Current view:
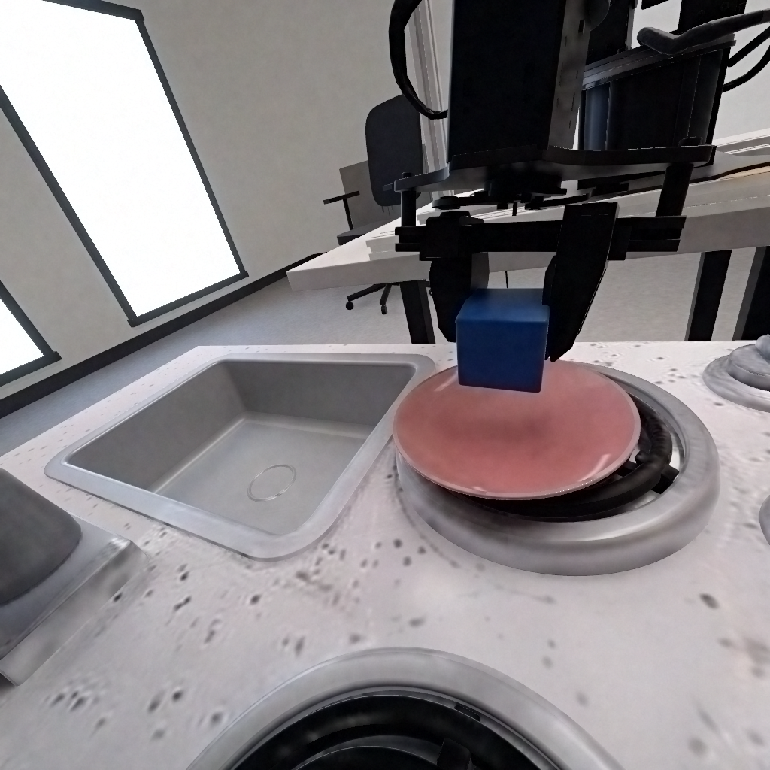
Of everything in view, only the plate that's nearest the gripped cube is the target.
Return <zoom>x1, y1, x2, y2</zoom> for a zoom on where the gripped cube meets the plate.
<zoom>370, 180, 770, 580</zoom>
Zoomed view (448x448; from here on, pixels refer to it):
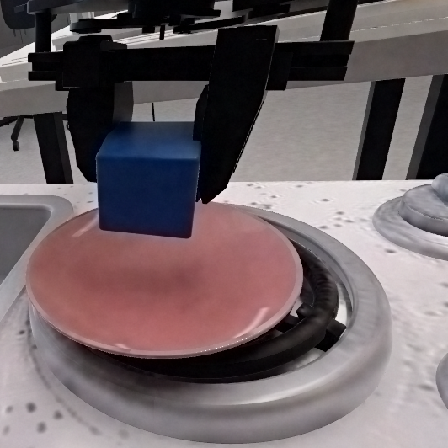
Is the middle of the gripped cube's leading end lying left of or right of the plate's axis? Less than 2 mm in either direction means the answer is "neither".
neither
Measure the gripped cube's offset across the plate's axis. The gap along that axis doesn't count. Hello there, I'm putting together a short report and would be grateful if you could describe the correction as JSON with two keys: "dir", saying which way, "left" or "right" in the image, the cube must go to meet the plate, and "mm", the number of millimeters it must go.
{"dir": "left", "mm": 1.0}
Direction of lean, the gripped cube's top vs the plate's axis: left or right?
right
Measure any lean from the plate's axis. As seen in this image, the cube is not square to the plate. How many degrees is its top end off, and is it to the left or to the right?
5 degrees, to the right
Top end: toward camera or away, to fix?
away
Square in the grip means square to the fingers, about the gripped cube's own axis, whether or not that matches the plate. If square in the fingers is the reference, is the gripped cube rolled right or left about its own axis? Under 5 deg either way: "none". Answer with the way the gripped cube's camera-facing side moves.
right
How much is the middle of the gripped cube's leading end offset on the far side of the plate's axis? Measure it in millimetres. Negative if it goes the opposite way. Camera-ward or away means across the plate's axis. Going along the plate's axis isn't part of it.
+0.9
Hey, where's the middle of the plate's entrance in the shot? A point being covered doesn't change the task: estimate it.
(149, 256)
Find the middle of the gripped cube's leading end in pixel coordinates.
(148, 212)
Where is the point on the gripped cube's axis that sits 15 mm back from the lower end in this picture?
(149, 176)
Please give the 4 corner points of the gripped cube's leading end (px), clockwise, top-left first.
(114, 190), (196, 195), (191, 240), (98, 231)
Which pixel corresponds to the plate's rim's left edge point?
(33, 262)
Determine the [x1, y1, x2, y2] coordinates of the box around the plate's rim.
[32, 199, 293, 349]
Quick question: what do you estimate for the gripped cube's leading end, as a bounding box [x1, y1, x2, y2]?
[98, 190, 196, 240]
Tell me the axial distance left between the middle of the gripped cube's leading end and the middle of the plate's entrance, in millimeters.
19.1
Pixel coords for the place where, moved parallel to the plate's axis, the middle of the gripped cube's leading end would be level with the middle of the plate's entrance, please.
(151, 255)
